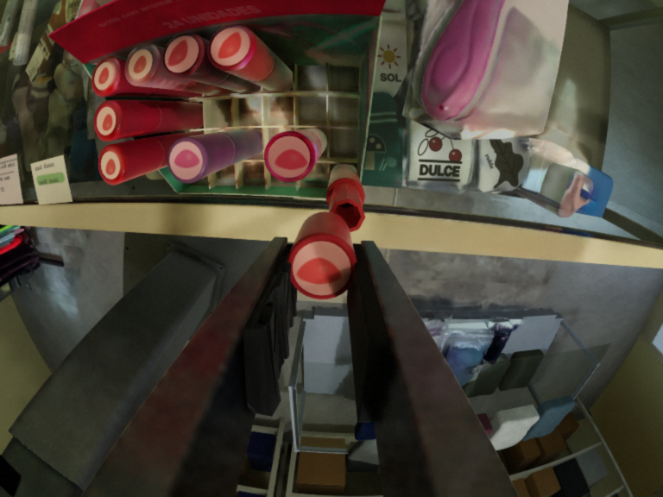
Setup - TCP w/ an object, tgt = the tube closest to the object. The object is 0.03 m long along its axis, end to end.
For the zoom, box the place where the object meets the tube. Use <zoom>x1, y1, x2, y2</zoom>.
<zoom>240, 160, 410, 330</zoom>
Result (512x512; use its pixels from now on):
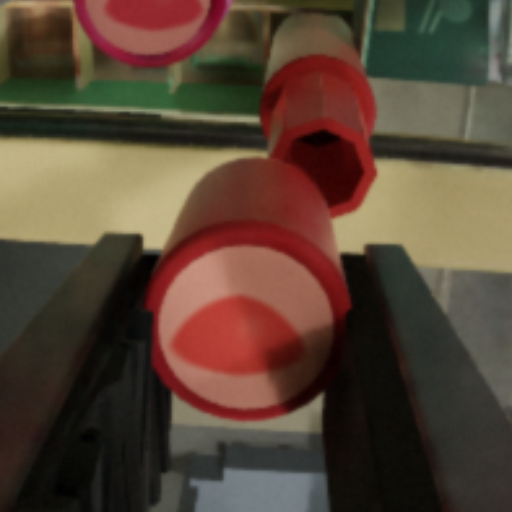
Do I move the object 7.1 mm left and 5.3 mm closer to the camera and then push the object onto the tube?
Not yet. That move goes the wrong way. Tilt the object's rear end 7° farther from the camera, pivoting on its leading end. Shift the object 7.1 mm right and 5.3 mm closer to the camera. Then slide it straight on.
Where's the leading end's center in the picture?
[255, 231]
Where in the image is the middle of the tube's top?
[321, 171]
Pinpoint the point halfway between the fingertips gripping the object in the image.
[249, 337]
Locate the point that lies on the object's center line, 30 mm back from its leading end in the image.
[245, 329]
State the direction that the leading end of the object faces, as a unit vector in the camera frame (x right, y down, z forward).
[0.00, -0.30, 0.96]
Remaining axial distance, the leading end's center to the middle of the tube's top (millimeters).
6.5 mm
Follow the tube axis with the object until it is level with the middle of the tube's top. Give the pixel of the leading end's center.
[258, 210]
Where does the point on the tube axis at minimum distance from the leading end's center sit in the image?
[322, 189]
